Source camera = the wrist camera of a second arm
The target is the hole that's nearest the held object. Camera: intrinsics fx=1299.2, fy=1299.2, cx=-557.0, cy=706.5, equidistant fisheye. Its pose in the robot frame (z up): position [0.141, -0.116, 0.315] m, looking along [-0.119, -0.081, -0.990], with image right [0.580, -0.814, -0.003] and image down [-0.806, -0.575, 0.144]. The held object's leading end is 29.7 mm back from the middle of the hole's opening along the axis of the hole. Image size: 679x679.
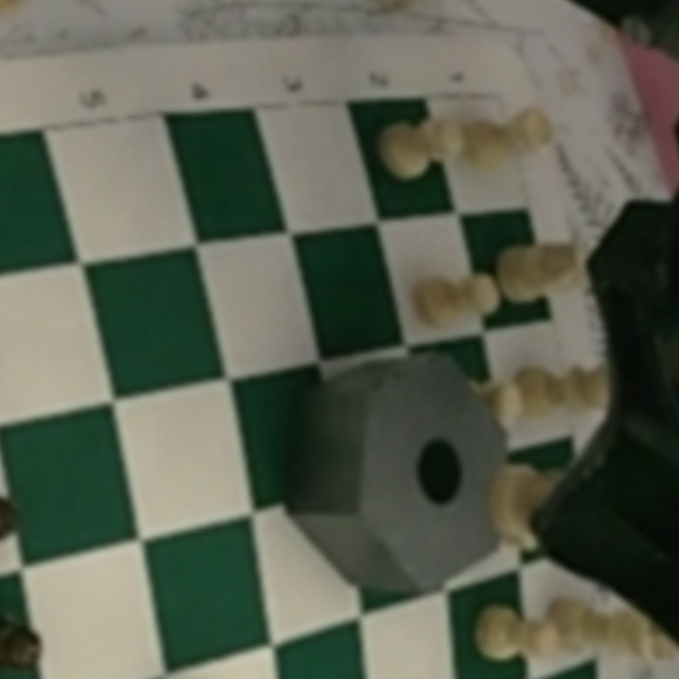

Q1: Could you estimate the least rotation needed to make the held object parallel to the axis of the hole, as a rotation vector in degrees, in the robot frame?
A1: [0, 1, 0]
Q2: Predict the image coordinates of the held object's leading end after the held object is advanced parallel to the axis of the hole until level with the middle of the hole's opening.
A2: (434, 498)
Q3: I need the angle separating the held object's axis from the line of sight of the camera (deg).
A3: 46.1 deg
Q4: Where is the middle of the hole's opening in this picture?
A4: (439, 471)
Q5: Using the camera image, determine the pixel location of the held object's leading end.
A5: (508, 500)
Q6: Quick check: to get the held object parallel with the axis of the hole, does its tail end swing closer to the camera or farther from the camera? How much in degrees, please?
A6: Farther, 0.5 deg
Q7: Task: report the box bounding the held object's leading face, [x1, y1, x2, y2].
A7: [486, 466, 529, 534]
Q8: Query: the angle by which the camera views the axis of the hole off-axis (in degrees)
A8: 43.7 deg
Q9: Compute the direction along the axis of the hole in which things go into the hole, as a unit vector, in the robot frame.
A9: [0.00, 0.00, -1.00]
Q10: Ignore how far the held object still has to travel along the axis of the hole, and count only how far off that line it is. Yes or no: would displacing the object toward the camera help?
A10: No
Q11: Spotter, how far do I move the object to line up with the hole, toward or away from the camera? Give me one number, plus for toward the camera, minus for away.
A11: -2.7 mm
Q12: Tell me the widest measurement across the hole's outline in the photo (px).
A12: 67 px
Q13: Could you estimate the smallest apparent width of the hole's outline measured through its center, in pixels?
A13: 44 px
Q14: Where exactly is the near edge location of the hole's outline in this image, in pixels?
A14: (417, 471)
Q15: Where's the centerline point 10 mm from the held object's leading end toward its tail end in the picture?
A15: (535, 501)
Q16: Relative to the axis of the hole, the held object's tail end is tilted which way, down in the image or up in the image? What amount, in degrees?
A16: Down, 0.8 deg
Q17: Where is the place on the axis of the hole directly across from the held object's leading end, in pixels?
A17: (514, 471)
